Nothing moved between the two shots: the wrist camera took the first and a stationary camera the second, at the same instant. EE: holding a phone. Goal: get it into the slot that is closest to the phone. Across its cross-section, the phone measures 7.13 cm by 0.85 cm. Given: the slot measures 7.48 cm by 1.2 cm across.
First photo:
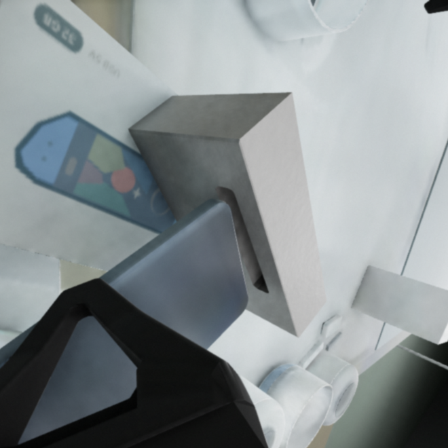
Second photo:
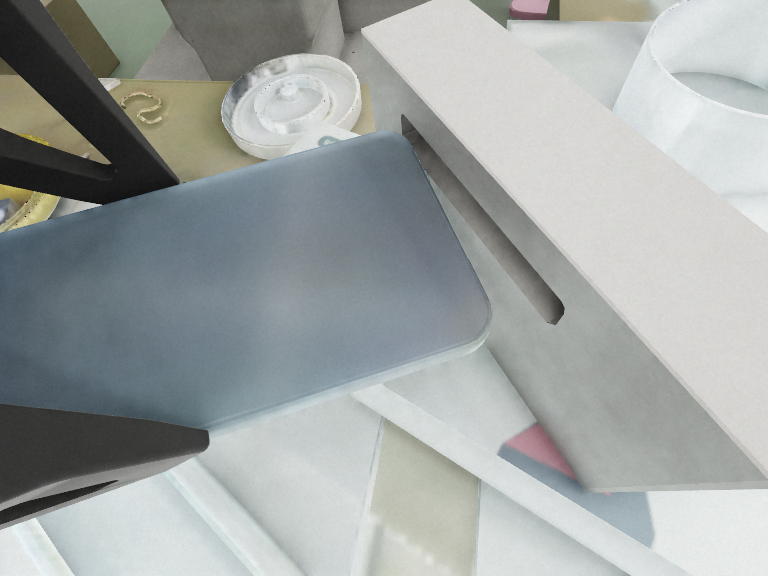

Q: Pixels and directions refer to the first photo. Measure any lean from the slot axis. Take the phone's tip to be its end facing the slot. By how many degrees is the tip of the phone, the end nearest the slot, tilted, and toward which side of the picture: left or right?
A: 5° to the right
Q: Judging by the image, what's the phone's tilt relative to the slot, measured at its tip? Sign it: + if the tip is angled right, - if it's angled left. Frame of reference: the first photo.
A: 5°
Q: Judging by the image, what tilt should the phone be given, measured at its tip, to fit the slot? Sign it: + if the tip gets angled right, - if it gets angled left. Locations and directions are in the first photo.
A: -5°
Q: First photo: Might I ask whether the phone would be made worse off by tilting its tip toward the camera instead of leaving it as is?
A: No
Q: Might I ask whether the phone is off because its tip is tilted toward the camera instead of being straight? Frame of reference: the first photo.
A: No
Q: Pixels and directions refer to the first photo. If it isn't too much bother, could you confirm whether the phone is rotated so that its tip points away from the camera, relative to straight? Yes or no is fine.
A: Yes
